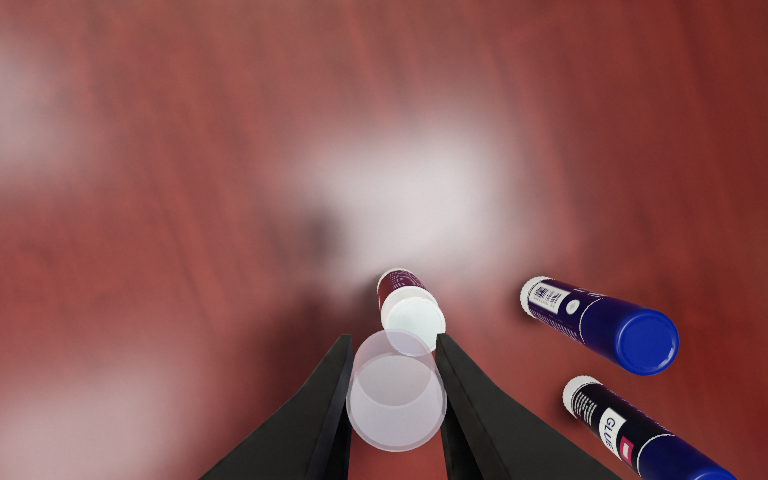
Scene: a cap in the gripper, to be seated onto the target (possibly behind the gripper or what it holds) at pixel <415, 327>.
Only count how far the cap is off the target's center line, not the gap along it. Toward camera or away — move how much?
3.2 mm toward the camera.
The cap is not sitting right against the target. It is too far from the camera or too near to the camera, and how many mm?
Too far from the camera, by 3.2 mm.
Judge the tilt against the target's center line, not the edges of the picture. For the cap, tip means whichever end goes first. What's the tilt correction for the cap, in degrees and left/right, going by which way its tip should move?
1.6° left
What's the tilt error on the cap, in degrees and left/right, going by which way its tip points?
1.6° right
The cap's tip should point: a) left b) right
a
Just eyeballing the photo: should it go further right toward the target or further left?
It should go further right.
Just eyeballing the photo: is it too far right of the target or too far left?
It's too far left.
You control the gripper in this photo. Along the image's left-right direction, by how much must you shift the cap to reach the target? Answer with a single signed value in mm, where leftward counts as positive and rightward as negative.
-11.0 mm
